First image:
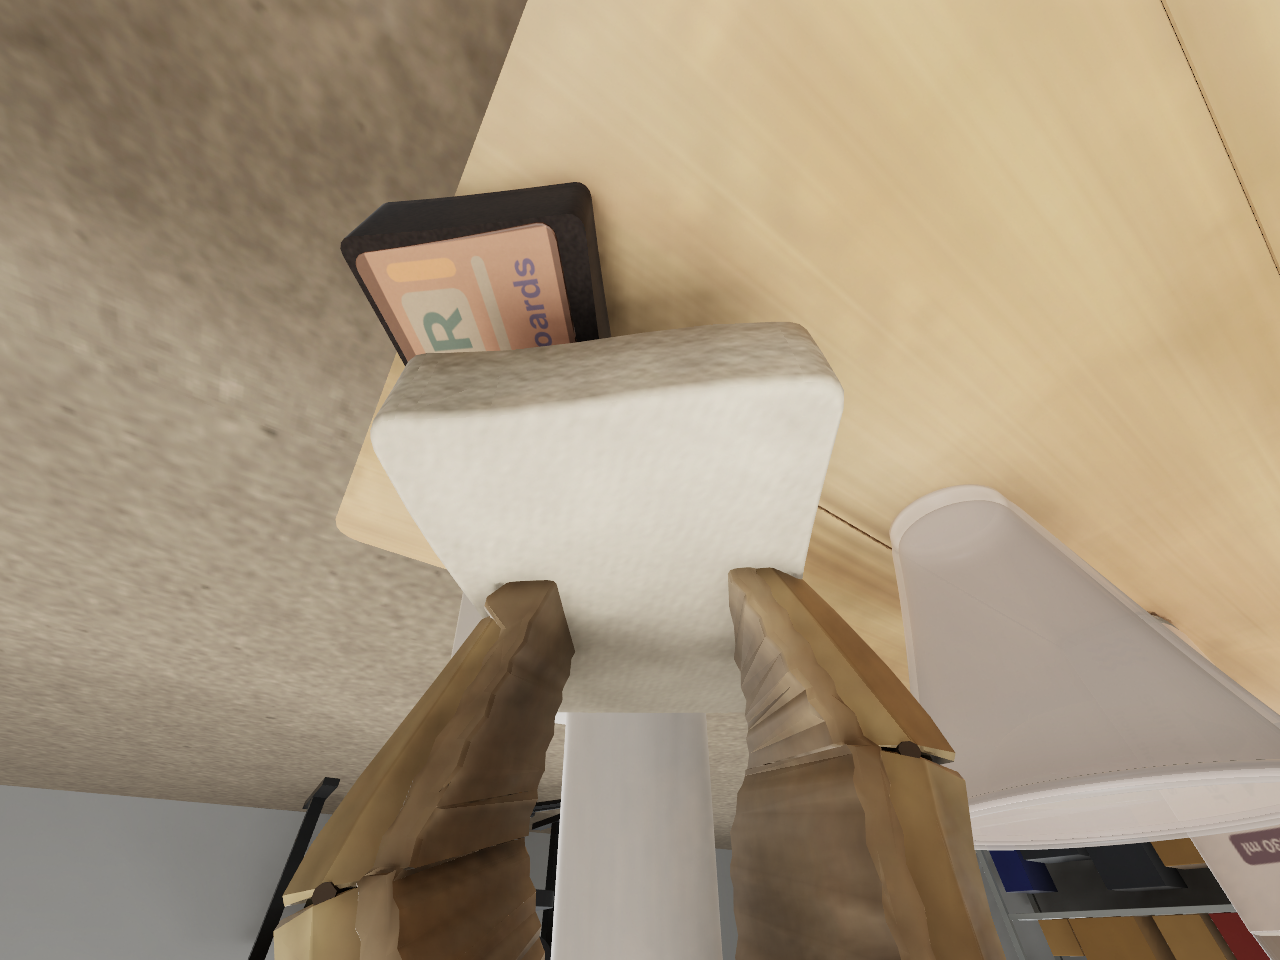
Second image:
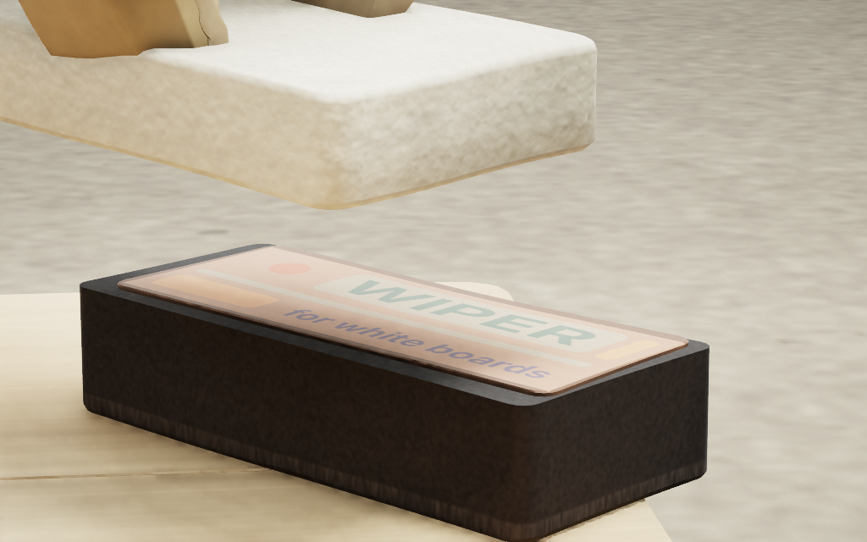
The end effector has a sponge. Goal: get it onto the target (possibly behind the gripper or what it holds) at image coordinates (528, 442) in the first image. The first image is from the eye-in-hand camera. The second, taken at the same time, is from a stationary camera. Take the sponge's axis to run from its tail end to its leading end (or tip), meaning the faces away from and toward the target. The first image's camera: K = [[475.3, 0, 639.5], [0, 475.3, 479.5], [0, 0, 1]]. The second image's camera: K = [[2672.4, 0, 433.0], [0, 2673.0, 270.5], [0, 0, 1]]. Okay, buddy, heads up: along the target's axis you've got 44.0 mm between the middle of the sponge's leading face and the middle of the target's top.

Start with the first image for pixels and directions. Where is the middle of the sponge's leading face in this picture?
(635, 546)
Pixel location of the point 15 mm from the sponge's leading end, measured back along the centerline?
(636, 596)
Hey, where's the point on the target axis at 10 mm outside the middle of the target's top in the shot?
(523, 464)
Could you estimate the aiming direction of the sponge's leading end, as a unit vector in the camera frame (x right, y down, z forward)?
[-0.03, -0.68, 0.74]
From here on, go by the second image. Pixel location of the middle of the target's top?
(375, 310)
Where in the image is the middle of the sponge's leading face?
(249, 121)
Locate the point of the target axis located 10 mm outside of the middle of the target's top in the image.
(375, 262)
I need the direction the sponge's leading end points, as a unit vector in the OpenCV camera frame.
[-0.03, 0.96, 0.29]
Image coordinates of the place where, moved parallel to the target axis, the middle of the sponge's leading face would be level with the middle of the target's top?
(252, 342)
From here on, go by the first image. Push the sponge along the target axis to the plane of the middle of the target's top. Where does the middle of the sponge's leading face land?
(634, 435)
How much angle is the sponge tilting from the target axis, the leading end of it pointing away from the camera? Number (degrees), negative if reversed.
+3
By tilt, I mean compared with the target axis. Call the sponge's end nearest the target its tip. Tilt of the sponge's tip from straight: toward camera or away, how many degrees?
Away, 3°
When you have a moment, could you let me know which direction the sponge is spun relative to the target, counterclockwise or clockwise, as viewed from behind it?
Counterclockwise
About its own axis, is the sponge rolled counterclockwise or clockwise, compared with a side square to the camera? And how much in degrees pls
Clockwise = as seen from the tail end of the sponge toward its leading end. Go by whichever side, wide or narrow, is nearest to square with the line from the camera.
6° counterclockwise
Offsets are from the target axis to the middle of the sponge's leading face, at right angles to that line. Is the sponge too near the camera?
Yes
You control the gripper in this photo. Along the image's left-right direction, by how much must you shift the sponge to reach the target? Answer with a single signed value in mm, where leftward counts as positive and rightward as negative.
+33.5 mm
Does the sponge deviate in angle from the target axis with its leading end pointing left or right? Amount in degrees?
0°
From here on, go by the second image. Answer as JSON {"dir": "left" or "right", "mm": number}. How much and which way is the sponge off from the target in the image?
{"dir": "left", "mm": 24.7}
